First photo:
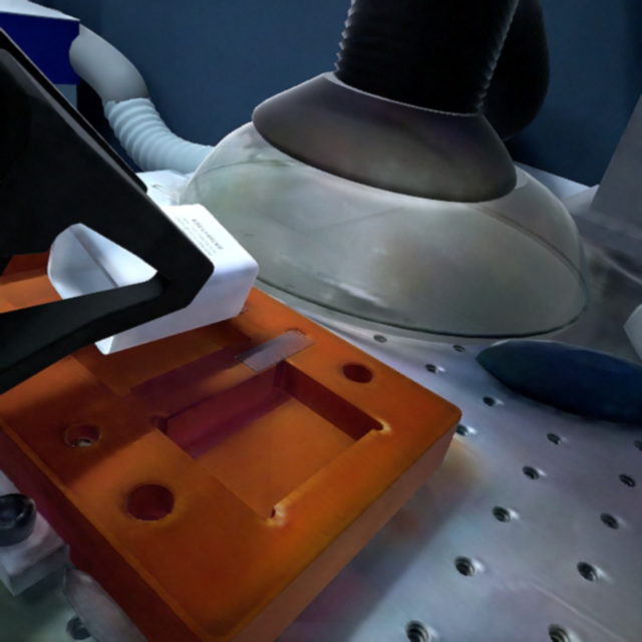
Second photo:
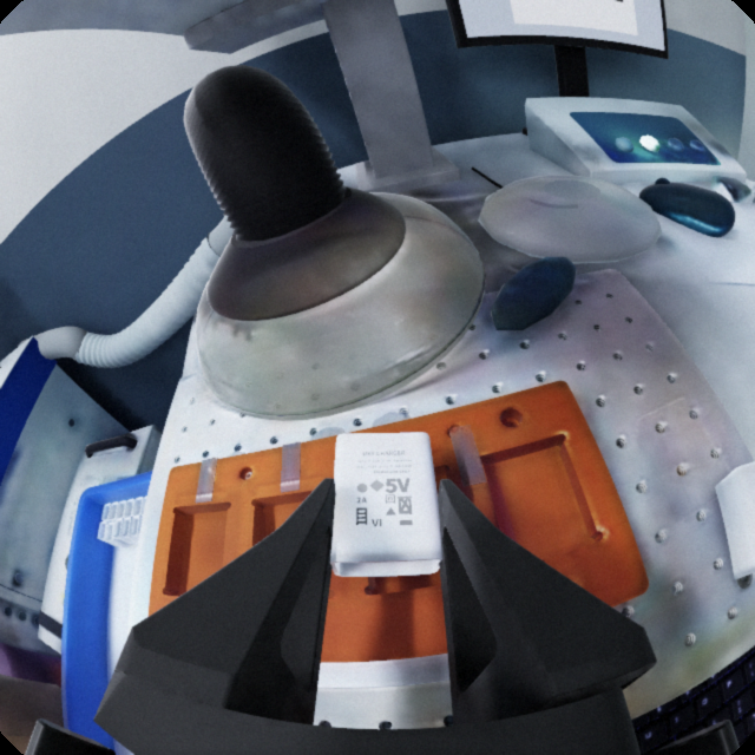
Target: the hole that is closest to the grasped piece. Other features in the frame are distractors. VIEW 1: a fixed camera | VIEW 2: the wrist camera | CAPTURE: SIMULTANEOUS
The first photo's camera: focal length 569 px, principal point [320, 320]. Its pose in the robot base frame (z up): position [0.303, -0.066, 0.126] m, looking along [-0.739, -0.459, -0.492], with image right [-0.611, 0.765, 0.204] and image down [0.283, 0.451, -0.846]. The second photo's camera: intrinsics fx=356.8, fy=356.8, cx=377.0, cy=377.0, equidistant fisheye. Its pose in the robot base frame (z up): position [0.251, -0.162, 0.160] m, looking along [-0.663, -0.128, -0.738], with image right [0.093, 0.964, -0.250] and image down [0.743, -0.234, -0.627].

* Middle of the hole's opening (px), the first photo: [150, 333]
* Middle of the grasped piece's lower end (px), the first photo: [148, 299]
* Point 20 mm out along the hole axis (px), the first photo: [154, 272]
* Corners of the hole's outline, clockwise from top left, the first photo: [36, 326], [173, 286], [253, 339], [119, 397]
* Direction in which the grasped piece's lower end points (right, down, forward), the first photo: [-0.40, 0.71, 0.58]
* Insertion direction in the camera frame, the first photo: [-0.20, 0.85, 0.49]
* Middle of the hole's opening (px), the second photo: [409, 528]
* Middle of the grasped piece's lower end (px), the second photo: [383, 516]
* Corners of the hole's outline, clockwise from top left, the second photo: [355, 482], [447, 463], [471, 579], [364, 596]
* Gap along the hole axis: 6.2 mm
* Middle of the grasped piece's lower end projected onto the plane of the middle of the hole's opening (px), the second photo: [387, 521]
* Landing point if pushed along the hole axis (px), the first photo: [147, 317]
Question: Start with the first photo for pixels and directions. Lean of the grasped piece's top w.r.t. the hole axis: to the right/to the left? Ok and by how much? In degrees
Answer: Right, 10 degrees
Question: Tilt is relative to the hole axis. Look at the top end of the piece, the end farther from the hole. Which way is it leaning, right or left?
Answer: Right
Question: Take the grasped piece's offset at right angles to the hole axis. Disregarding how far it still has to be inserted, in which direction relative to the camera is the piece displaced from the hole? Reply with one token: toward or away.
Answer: away
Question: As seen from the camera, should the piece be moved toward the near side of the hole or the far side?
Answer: near
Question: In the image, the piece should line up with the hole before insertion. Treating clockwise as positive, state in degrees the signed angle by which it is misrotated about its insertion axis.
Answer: +4°
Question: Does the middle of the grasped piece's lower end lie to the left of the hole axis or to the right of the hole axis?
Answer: Left
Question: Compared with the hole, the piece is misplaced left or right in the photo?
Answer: Left
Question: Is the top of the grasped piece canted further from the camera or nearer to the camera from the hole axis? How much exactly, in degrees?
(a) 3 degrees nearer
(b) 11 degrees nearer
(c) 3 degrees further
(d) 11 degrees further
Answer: b
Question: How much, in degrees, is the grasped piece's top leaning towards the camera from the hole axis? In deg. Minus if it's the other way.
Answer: 11
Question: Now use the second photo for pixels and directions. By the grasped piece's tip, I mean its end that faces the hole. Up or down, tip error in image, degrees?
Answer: Down 2°
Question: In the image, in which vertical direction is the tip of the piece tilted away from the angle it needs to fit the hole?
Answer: Down
